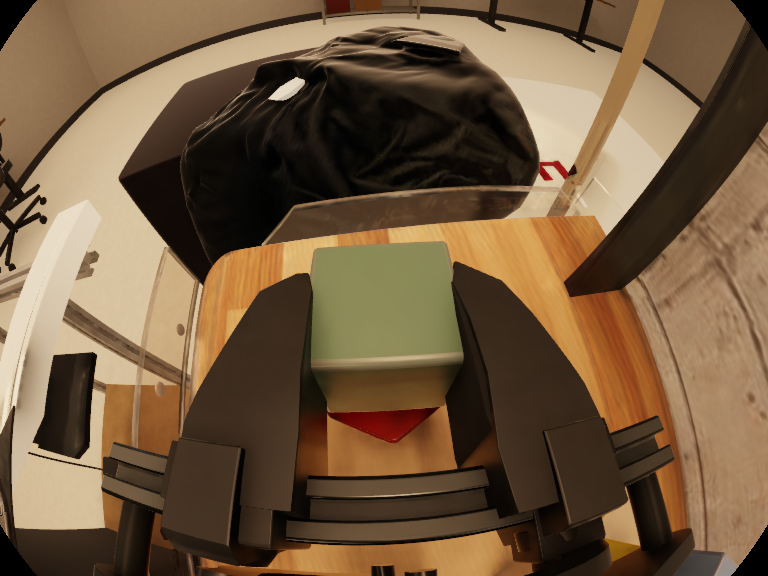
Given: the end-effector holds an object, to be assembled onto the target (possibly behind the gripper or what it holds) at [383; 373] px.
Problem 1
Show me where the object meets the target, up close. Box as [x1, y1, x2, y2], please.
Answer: [260, 250, 540, 530]
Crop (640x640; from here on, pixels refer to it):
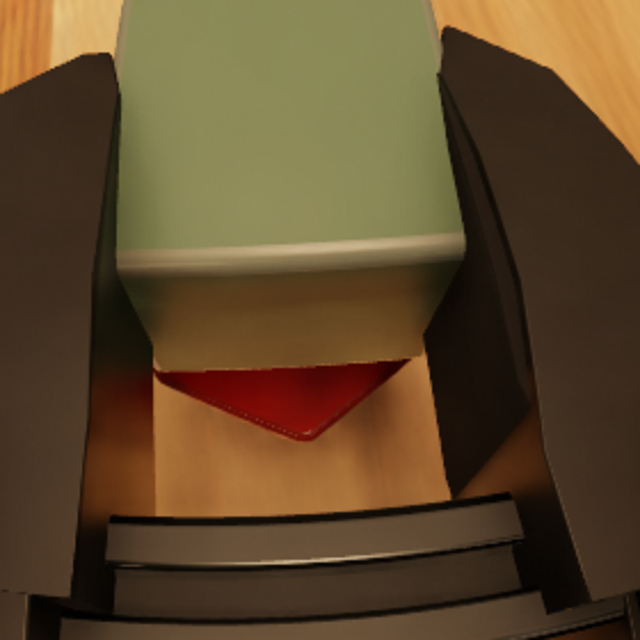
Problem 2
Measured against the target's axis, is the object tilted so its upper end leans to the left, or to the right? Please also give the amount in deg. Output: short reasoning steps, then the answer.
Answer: Lower end at (284, 249)
20 mm back along its center line: (278, 155)
If it were straight, that would be at (281, 183)
The difference has a component of 2.8 px to the left
At about 11.11 px/mm, that's 2.8 / 11.11 = 0.3 mm
Its upper end leans asin(0.3 / 20) = 1° that way, so its lower end points to the right
Answer: left, 1°
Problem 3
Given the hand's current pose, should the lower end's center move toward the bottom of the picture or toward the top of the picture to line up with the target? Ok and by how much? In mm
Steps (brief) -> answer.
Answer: Lower end at (284, 249), target at (282, 282)
Gap along the axis ≈ 13.6 mm
Pushed straight on, it lands at (286, 279)
Its miss has a component of 2.8 px toward the top of the picture
Scale that way ≈ 7.21 px/mm
Offset = 2.8 / 7.21 = 0.4 mm
Answer: down, 0.4 mm
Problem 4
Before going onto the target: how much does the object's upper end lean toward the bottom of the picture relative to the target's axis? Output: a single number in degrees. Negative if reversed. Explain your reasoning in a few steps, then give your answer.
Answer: Lower end at (284, 249)
20 mm back along its center line: (278, 155)
If it were straight, that would be at (281, 183)
The difference has a component of 28.7 px toward the top of the picture
At about 10.16 px/mm, that's 28.7 / 10.16 = 2.8 mm
Its upper end leans asin(2.8 / 20) = 8° that way, so its lower end points toward the bottom of the picture
Answer: -8
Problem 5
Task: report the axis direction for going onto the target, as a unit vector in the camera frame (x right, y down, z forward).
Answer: [0.02, 0.50, 0.86]
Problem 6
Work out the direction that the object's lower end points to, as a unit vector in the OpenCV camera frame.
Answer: [0.03, 0.62, 0.78]
